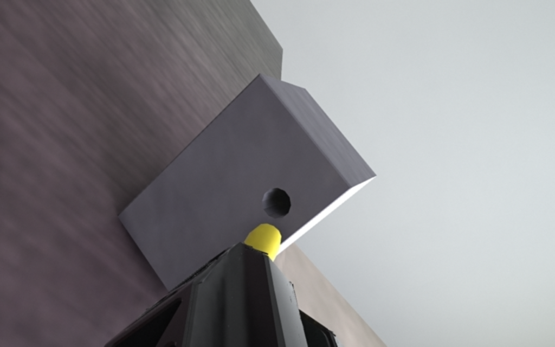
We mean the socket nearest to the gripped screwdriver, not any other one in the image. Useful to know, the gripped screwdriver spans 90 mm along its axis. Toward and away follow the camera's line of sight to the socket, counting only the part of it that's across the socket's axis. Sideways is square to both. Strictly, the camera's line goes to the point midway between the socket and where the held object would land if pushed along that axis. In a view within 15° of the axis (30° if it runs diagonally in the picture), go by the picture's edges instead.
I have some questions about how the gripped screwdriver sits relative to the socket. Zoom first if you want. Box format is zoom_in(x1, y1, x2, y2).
zoom_in(250, 150, 370, 270)
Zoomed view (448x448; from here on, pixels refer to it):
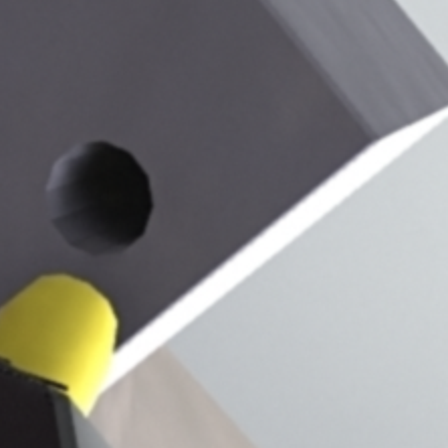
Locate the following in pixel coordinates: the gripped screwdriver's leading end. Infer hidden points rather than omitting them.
(70, 313)
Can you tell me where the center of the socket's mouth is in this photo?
(98, 198)
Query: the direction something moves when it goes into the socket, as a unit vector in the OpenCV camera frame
[0.36, -0.07, 0.93]
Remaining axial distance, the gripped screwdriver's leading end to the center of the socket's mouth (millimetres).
20.9 mm
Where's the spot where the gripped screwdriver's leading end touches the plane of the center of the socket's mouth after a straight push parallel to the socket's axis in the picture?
(170, 261)
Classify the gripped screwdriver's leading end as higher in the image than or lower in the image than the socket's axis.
lower
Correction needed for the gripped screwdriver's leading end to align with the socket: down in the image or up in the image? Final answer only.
up
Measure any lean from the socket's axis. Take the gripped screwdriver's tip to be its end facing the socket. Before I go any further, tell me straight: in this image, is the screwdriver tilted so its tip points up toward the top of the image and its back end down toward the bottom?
Yes
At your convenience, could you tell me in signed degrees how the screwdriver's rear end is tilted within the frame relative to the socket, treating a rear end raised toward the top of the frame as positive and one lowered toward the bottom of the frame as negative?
-24.8°
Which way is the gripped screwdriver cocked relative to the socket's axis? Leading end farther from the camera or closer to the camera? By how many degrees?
closer, 15.8°
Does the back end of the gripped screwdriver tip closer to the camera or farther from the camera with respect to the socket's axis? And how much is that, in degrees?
farther, 15.8°
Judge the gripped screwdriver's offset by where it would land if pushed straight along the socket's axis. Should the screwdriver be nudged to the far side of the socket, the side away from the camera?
Yes
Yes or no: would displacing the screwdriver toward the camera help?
No
